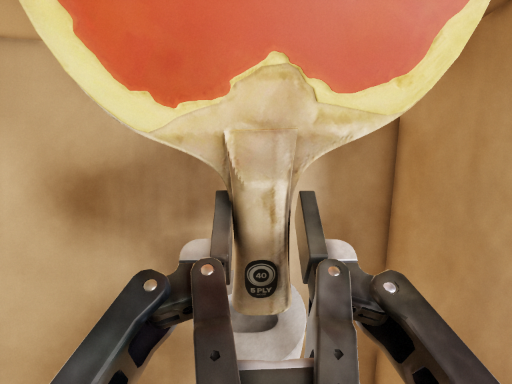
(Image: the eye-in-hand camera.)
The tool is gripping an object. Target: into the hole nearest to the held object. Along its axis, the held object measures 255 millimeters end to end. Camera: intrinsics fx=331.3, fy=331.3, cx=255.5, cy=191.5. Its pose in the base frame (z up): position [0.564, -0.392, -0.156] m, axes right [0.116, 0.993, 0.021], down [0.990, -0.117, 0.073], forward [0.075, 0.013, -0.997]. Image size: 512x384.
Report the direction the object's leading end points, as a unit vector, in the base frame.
[0.87, -0.10, -0.49]

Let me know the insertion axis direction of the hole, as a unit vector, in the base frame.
[0.82, -0.09, -0.56]

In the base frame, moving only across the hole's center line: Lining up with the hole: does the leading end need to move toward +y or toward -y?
-y

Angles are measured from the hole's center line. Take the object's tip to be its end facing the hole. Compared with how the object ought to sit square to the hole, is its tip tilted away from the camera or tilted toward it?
Toward it

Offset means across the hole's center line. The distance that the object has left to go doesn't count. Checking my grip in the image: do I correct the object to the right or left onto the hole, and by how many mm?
Left, 7 mm

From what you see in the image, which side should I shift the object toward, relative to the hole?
The left
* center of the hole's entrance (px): [249, 311]
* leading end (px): [261, 298]
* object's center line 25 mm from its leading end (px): [262, 266]
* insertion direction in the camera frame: [0.00, 0.78, 0.62]
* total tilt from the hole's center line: 5°
